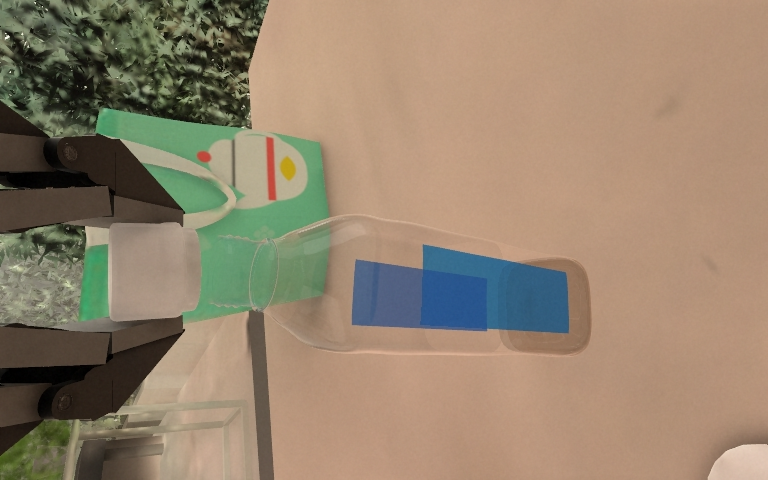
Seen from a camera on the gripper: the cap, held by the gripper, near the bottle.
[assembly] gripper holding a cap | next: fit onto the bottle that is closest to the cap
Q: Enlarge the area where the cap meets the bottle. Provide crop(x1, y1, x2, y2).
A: crop(30, 160, 240, 370)
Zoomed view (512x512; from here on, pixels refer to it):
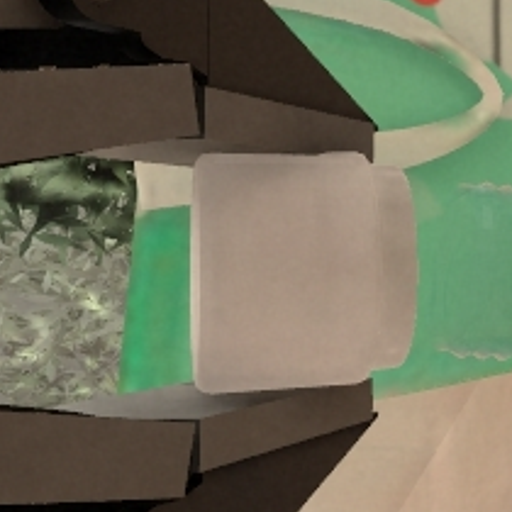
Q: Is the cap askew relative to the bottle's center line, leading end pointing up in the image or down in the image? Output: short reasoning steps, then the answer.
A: Leading end at [396, 265]
20 mm back along its center line: [234, 271]
If it were straight, that would be at [236, 248]
The difference has a component of 23.2 px down in the image
At about 7.58 px/mm, that's 23.2 / 7.58 = 3.1 mm
Its rear end leans asin(3.1 / 20) = 9° that way, so its leading end points up in the image
=> Up
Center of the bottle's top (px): [463, 267]
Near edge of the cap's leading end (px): [418, 268]
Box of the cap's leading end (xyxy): [378, 164, 418, 367]
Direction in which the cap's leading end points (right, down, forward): [0.82, 0.00, 0.57]
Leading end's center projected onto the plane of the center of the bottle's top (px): [467, 273]
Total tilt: 9°
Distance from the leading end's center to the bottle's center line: 2.8 mm
